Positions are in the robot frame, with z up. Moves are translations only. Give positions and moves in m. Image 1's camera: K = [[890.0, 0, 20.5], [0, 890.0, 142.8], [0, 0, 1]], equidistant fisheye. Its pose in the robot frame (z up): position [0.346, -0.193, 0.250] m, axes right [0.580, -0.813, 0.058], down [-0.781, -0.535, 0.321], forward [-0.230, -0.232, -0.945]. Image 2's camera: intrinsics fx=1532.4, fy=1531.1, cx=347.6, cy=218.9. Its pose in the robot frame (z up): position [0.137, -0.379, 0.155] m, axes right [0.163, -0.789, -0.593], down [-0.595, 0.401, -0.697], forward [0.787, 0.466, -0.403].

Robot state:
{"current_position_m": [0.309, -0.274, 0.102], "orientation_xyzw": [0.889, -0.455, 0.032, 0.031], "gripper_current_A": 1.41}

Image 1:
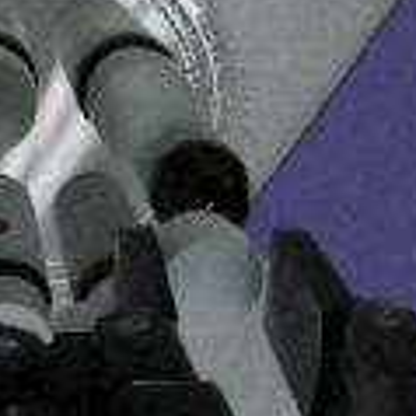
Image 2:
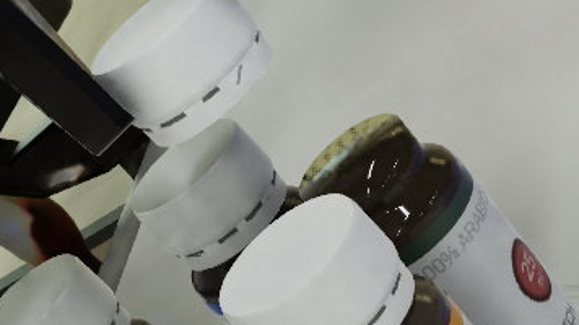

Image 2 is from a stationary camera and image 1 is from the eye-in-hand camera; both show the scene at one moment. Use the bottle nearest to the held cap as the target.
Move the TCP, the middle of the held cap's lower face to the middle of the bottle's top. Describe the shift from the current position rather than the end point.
[0.007, -0.006, -0.021]
